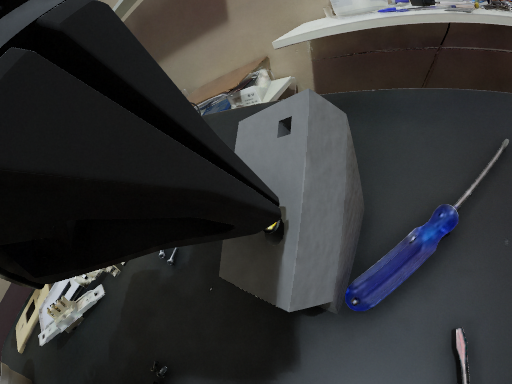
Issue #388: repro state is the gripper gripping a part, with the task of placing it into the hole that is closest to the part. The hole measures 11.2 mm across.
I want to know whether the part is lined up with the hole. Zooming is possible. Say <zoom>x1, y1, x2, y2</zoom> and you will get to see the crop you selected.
<zoom>240, 170, 340, 270</zoom>
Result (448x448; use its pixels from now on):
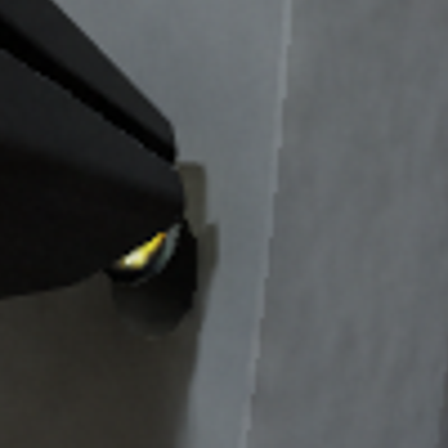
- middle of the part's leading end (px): (148, 222)
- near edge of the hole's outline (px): (199, 277)
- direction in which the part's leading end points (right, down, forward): [0.81, 0.16, 0.56]
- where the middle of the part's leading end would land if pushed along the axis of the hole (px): (165, 224)
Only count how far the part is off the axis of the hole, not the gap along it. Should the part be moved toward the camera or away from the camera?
away from the camera
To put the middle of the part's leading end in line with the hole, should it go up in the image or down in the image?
down
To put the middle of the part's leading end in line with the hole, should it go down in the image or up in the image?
down
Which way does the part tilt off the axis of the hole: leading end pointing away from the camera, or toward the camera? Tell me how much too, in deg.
toward, 1°
